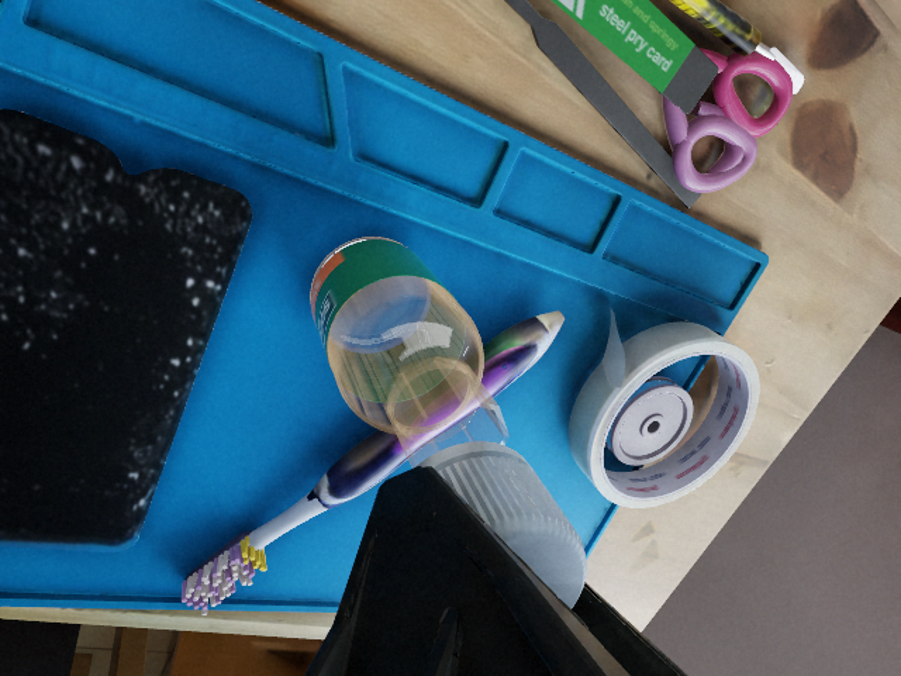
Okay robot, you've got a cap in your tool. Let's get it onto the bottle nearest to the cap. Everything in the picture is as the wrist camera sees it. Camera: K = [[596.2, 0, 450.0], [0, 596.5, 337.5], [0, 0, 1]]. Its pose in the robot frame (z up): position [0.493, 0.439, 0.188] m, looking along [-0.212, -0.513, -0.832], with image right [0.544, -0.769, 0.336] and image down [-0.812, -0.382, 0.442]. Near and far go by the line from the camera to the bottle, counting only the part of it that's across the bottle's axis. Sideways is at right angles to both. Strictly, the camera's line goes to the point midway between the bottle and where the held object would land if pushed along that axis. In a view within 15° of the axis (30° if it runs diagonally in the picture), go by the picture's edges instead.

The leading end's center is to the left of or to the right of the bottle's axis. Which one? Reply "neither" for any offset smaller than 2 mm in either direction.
Left
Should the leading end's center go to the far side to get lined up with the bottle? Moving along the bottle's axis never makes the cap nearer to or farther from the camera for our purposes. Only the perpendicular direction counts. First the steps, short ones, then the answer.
Leading end at (463, 507), bottle at (459, 444)
Gap along the axis ≈ 22.4 mm
Pushed straight on, it lands at (429, 442)
Its miss has a component of 16.8 px to the near side
Scale that way ≈ 3.19 px/mm
Offset = 16.8 / 3.19 = 5.3 mm
Answer: Yes
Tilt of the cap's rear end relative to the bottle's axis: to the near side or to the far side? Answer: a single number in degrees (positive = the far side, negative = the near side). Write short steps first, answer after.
Leading end at (463, 507)
10 mm back along its center line: (480, 542)
If it were straight, that would be at (482, 543)
The difference has a component of 1.7 px to the near side
At about 3.5 px/mm, that's 1.7 / 3.5 = 0.5 mm
Its rear end leans asin(0.5 / 10) = 3° that way, so its leading end points to the far side
Answer: -3
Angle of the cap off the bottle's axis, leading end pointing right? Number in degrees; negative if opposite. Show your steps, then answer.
Leading end at (463, 507)
10 mm back along its center line: (480, 542)
If it were straight, that would be at (482, 543)
The difference has a component of 0.4 px left
At about 5.36 px/mm, that's 0.4 / 5.36 = 0.1 mm
Its rear end leans asin(0.1 / 10) = 1° that way, so its leading end points right
Answer: 1
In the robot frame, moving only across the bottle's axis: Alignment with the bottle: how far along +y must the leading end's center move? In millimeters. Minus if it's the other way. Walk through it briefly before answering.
Move right ≈ 5.8 mm, along [0.85, -0.53, 0.00]
Move to the far side ≈ 5.2 mm, along [-0.53, -0.85, 0.00]
y: 5.8 × -0.53 + 5.2 × -0.85 = -7.5 mm
Answer: -7.5
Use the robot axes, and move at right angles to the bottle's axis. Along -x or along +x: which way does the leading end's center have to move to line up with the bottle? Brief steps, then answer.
Move right ≈ 5.8 mm, along [0.85, -0.53, 0.00]
Move to the far side ≈ 5.2 mm, along [-0.53, -0.85, 0.00]
x: 5.8 × 0.85 + 5.2 × -0.53 = 2.2 mm
Answer: +x
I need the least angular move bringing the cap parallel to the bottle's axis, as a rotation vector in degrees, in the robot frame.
[3, -1, 0]
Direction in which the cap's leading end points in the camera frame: [-0.31, -0.41, 0.86]
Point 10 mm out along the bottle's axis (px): (474, 470)
